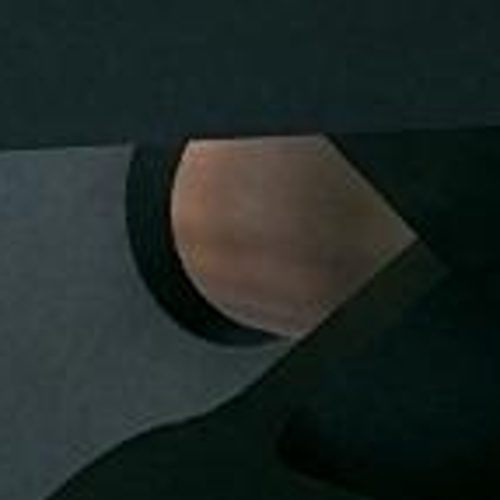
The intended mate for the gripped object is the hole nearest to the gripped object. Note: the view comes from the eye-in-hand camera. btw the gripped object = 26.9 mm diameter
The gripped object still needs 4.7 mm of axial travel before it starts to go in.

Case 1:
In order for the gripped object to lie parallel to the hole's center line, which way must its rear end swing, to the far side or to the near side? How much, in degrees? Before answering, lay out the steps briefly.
If it were straight, the gripped object would be seen about 39° from end-on
It's seen about 28° from end-on
Its rear end leans 39 - 28 = 11° to the near side, so its leading end points to the far side
Answer: 11° to the far side
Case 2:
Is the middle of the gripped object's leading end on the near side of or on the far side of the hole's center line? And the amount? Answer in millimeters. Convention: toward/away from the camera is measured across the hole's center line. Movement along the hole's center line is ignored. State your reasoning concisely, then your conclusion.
Leading end at (275, 207), hole at (237, 210)
Gap along the axis ≈ 4.7 mm
Pushed straight in, it lands at (248, 209)
Its miss has a component of 11.6 px to the far side
Scale that way ≈ 6.99 px/mm
Offset = 11.6 / 6.99 = 1.7 mm
Answer: 1.7 mm to the far side
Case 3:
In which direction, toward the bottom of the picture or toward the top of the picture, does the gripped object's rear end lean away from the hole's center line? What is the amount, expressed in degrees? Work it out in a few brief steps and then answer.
Leading end at (275, 207)
20 mm back along its center line: (367, 217)
If it were straight, that would be at (399, 194)
The difference has a component of 19.7 px toward the bottom of the picture
At about 9.97 px/mm, that's 19.7 / 9.97 = 2.0 mm
Its rear end leans asin(2.0 / 20) = 6° that way, so its leading end points toward the top of the picture
Answer: 6° down
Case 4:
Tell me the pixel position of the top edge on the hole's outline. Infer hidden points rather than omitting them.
(222, 75)
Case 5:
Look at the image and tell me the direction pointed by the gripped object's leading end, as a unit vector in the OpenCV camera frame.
[-0.33, 0.03, 0.94]
